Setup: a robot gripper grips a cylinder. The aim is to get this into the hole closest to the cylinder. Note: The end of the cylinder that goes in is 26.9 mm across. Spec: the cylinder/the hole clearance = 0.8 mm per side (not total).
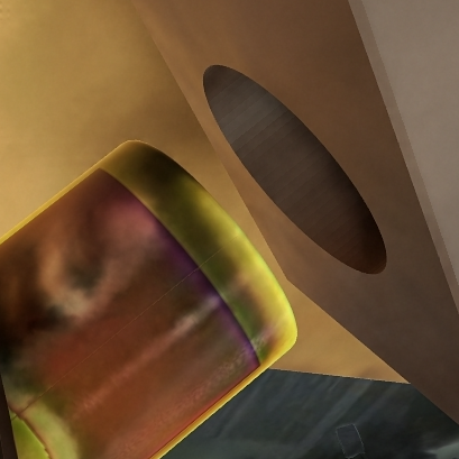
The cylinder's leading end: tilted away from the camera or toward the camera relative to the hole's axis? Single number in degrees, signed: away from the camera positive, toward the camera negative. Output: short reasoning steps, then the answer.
If it were straight, the cylinder would be seen about 82° from end-on
It's seen about 77° from end-on
Its back end leans 82 - 77 = 5° toward the camera, so its leading end points away from the camera
Final answer: 5

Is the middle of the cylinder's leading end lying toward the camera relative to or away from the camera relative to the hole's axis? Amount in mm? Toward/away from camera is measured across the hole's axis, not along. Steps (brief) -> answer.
Leading end at [209, 239], hole at [287, 171]
Gap along the axis ≈ 11.8 mm
Pushed straight in, it lands at [297, 168]
Its miss has a component of 9.0 px toward the camera
Scale that way ≈ 2.68 px/mm
Offset = 9.0 / 2.68 = 3.4 mm
Final answer: 3.4 mm toward

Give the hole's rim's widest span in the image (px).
268

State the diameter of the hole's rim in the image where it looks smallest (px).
75

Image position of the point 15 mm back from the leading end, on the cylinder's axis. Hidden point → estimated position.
[96, 330]

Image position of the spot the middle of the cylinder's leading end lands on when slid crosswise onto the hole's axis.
[203, 239]

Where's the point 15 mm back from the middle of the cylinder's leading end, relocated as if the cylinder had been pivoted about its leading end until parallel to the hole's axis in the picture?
[96, 330]
